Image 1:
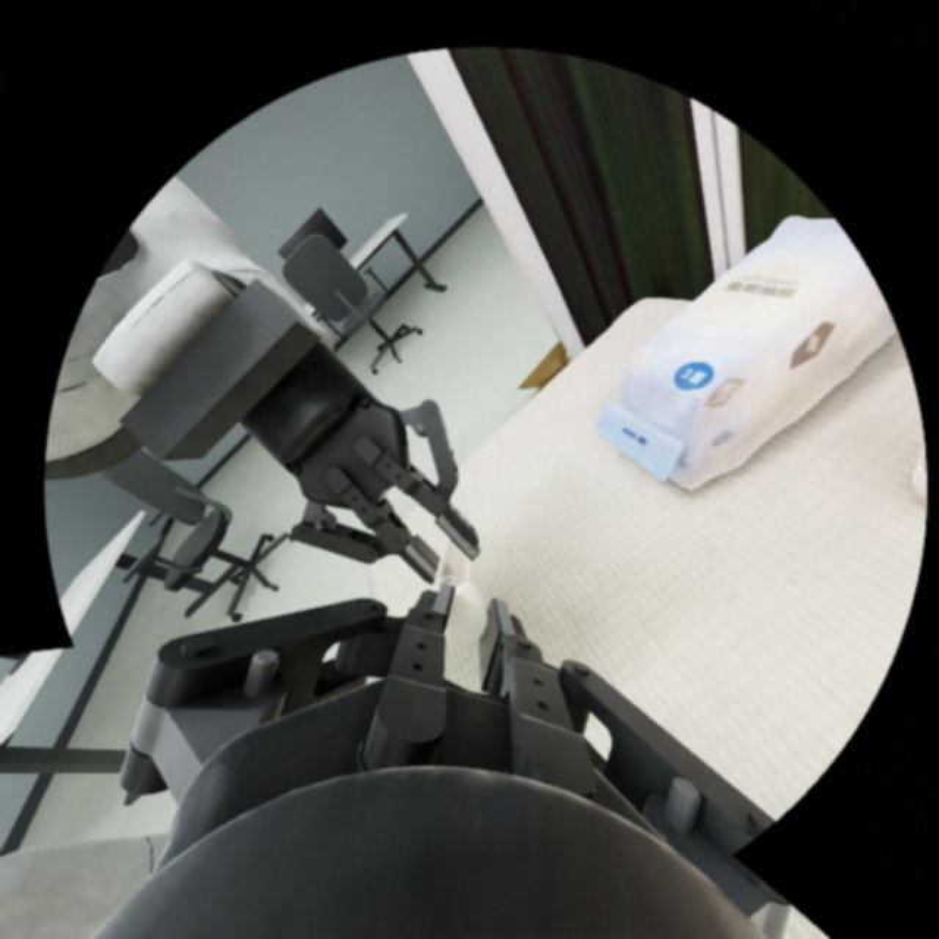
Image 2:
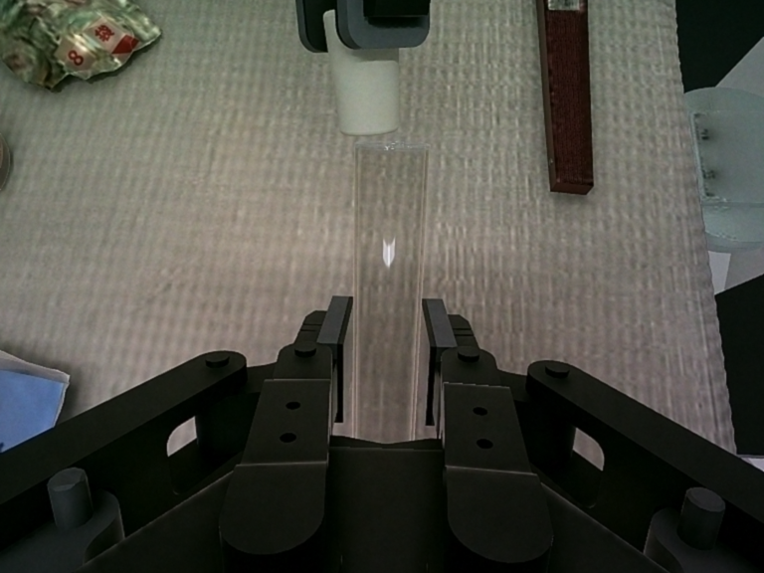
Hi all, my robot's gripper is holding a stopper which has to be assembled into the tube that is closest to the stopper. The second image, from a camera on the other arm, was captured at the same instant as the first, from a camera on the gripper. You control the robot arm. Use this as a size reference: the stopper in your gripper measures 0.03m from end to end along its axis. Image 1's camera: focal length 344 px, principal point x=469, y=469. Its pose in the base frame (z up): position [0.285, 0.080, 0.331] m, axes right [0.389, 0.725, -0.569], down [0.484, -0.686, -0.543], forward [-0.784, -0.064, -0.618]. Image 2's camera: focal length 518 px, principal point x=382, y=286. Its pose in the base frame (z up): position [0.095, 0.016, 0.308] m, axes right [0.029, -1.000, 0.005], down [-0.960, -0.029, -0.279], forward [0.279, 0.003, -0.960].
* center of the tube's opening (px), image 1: x=449, y=594
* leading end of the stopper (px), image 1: x=467, y=598
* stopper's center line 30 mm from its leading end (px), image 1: x=466, y=620
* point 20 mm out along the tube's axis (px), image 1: x=446, y=613
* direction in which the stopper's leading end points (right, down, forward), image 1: [0.01, 0.05, 1.00]
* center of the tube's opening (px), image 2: x=392, y=143
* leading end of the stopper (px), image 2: x=369, y=132
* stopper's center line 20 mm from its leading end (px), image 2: x=363, y=52
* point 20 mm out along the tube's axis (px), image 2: x=394, y=61
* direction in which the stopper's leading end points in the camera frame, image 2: [0.06, 0.91, 0.41]
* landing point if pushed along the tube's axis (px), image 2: x=369, y=141
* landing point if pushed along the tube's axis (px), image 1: x=467, y=596
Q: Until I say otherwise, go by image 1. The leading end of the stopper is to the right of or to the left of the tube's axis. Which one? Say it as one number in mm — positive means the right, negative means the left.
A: 9.3
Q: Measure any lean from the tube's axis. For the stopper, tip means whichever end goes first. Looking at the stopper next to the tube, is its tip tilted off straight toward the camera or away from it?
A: Its tip is tilted off away from the camera.
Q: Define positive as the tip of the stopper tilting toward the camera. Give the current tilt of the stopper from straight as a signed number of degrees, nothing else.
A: -7
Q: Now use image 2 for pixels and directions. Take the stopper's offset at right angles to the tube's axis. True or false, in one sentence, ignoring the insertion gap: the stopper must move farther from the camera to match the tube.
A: False, it must not move farther from the camera.
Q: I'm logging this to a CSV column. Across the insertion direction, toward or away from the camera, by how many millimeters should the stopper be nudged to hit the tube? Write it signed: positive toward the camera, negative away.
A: 6.9
